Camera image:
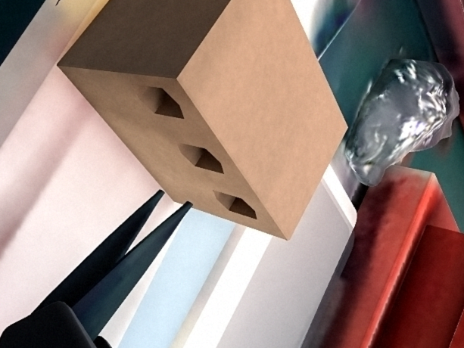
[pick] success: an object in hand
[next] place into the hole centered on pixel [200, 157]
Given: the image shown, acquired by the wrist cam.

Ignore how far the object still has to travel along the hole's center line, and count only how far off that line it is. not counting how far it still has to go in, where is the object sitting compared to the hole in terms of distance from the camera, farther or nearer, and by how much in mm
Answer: nearer, 9.1 mm
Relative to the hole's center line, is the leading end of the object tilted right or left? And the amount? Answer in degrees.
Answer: right, 8 degrees
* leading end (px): (176, 196)
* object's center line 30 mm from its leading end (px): (88, 297)
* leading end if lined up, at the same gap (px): (170, 204)
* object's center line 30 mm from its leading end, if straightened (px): (104, 310)
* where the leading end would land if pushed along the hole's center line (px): (207, 146)
